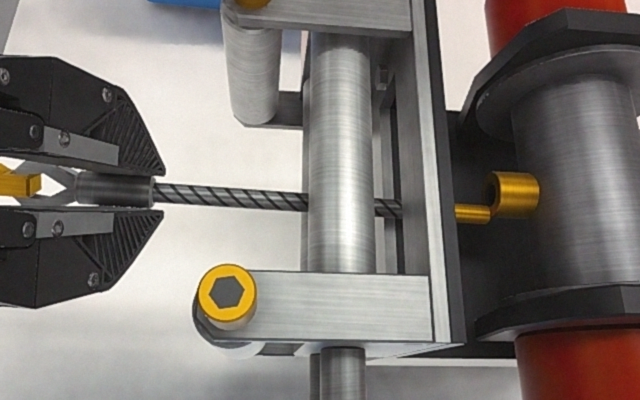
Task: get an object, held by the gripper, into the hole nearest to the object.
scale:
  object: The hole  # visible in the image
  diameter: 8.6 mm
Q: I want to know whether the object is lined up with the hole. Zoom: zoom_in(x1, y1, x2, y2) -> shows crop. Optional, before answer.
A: zoom_in(450, 170, 560, 280)
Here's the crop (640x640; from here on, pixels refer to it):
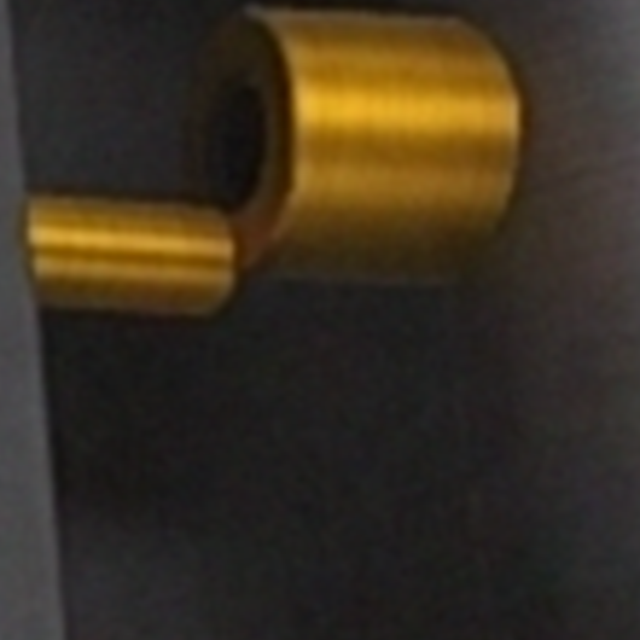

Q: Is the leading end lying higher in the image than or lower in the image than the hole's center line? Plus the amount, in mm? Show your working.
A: Leading end at (215, 262), hole at (235, 142)
Gap along the axis ≈ 0.5 mm
Pushed straight in, it lands at (222, 262)
Its miss has a component of 120.3 px down in the image
Scale that way ≈ 13.36 px/mm
Offset = 120.3 / 13.36 = 9.0 mm
So: Lower, 9.0 mm

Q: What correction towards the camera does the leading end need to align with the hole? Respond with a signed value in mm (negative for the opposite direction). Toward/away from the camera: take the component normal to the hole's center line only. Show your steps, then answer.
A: Leading end at (215, 262), hole at (235, 142)
Gap along the axis ≈ 0.5 mm
Pushed straight in, it lands at (222, 262)
Its miss has a component of 8.0 px farther from the camera
Scale that way ≈ 5.66 px/mm
Offset = 8.0 / 5.66 = 1.4 mm
So: 1.4

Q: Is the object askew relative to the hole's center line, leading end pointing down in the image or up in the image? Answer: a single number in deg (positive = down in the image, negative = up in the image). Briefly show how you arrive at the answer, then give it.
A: Leading end at (215, 262)
10 mm back along its center line: (91, 253)
If it were straight, that would be at (86, 256)
The difference has a component of 3.3 px up in the image
At about 13.4 px/mm, that's 3.3 / 13.4 = 0.2 mm
Its rear end leans asin(0.2 / 10) = 1° that way, so its leading end points down in the image
So: 1

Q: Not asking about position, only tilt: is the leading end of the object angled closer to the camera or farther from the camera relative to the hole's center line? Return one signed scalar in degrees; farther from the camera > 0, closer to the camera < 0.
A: 4
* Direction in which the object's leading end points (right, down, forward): [0.98, 0.07, 0.17]
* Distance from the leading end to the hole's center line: 9.1 mm
